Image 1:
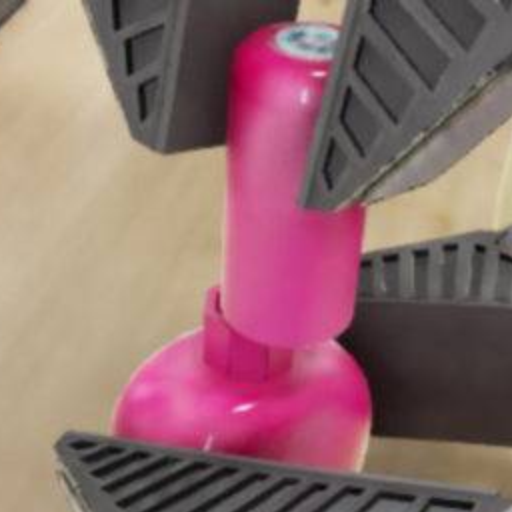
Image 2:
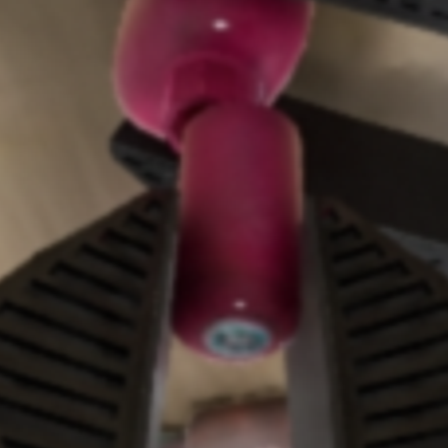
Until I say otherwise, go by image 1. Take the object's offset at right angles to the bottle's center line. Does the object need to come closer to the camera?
No.
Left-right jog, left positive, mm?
4.8 mm
